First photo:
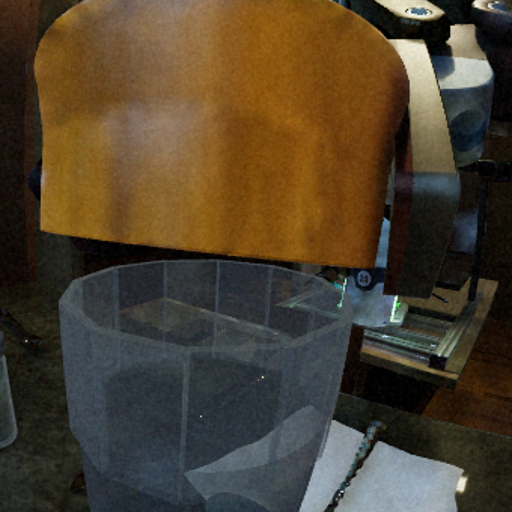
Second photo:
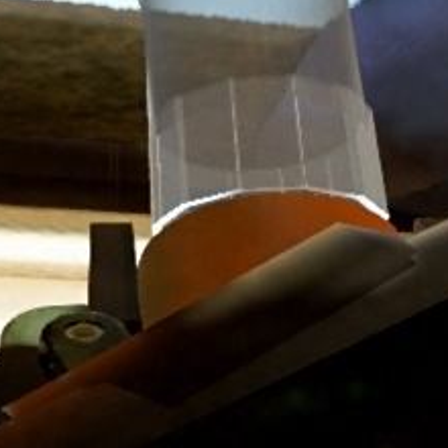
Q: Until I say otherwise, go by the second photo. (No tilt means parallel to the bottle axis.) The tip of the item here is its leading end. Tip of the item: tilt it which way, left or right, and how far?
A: 2° to the right

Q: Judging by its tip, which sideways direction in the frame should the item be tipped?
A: Right

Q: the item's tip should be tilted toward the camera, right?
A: yes

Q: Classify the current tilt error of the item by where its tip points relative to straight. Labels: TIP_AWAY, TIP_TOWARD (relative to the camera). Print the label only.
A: TIP_AWAY
